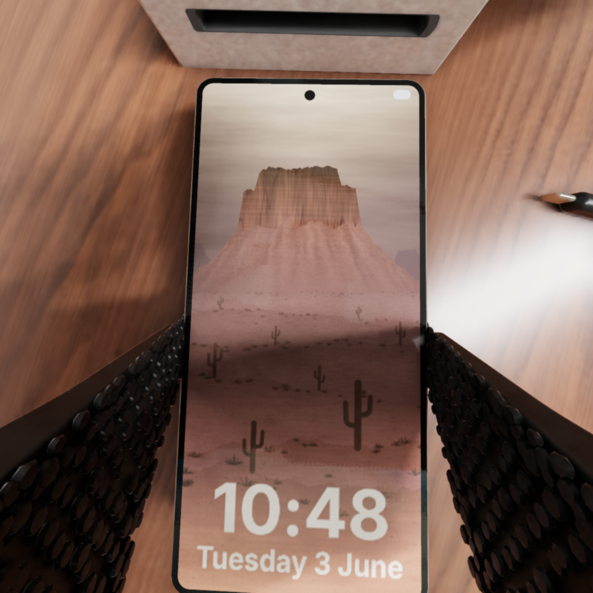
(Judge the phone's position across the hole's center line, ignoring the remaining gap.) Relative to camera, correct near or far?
Near

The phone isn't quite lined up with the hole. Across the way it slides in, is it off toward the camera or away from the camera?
away
